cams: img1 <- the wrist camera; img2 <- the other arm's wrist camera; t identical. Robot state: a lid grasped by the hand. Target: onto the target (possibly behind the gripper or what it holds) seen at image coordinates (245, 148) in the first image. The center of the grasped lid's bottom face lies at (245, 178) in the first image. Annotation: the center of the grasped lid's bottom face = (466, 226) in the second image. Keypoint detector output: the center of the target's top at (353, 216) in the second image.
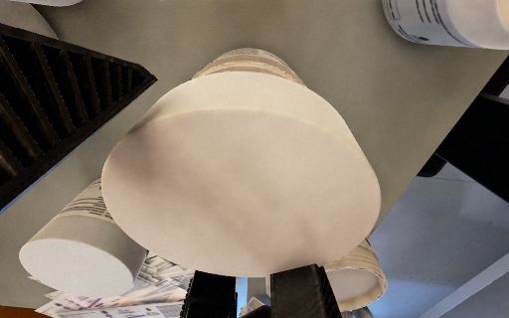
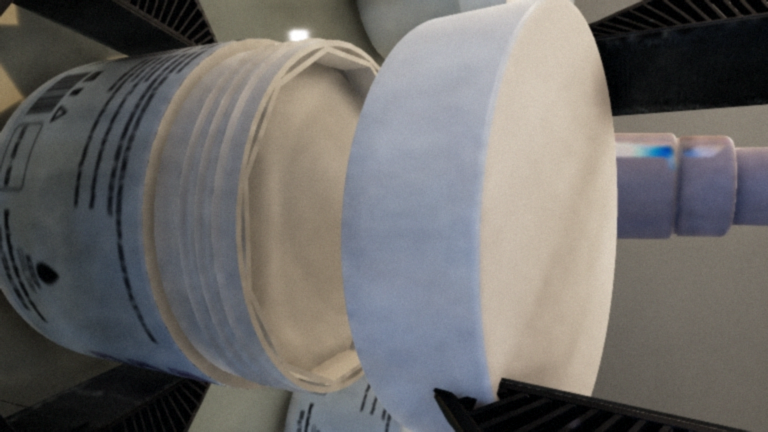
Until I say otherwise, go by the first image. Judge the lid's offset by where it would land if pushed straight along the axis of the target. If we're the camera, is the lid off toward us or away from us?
toward us

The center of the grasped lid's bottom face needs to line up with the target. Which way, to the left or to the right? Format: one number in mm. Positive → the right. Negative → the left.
-1.7

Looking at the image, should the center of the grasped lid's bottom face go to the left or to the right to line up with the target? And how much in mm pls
1.7 mm left

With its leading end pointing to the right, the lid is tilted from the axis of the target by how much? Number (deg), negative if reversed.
1

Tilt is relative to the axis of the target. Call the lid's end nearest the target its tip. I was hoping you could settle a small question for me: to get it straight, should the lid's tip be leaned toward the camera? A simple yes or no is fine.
No

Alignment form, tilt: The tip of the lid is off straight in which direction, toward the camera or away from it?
The tip is off straight by 8° toward the camera.
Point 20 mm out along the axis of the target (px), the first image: (243, 166)
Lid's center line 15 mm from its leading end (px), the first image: (243, 203)
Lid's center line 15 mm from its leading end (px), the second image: (524, 229)
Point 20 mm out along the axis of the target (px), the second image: (420, 219)
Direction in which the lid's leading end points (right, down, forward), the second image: [-0.82, -0.03, 0.57]
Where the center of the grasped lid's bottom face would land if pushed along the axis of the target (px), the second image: (355, 222)
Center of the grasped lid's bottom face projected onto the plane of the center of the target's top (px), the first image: (247, 147)

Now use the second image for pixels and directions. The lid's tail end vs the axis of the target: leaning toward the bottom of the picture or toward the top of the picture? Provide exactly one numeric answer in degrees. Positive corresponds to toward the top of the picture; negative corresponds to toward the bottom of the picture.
0
